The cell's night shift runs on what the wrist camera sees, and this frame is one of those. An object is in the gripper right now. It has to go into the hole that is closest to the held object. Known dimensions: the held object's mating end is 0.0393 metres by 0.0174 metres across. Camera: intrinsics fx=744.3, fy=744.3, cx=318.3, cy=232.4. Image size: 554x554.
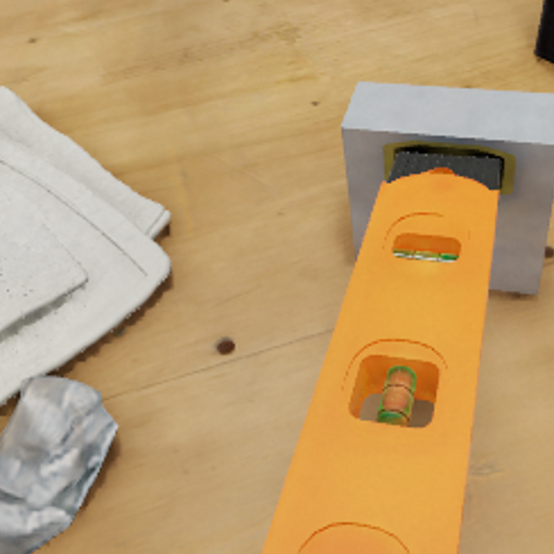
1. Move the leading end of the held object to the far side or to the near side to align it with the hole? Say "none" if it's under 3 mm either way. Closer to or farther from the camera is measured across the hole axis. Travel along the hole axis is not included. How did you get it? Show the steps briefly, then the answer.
Leading end at (448, 163), hole at (447, 168)
Gap along the axis ≈ 3.9 mm
Pushed straight in, it lands at (449, 156)
Its miss has a component of 11.6 px to the near side
Scale that way ≈ 1.93 px/mm
Offset = 11.6 / 1.93 = 6.0 mm
Answer: Far side

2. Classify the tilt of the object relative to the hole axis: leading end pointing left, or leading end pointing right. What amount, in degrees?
0°

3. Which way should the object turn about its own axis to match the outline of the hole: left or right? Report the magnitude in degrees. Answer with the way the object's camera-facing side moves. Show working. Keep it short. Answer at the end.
Across its leading end, its midline runs from (397, 159) to (500, 166)
Matched to the hole, that would run from (397, 159) to (500, 167)
So it's rolled about 0°
Answer: 0°

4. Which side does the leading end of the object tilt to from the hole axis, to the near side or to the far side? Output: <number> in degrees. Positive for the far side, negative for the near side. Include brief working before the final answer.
If it were straight, the object would be seen about 41° from end-on
It's seen about 34° from end-on
Its tail end leans 41 - 34 = 7° to the near side, so its leading end points to the far side
Answer: 7
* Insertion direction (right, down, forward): [0.26, -0.71, 0.65]
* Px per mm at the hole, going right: 2.6
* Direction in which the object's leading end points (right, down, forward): [0.25, -0.62, 0.75]
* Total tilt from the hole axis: 8°
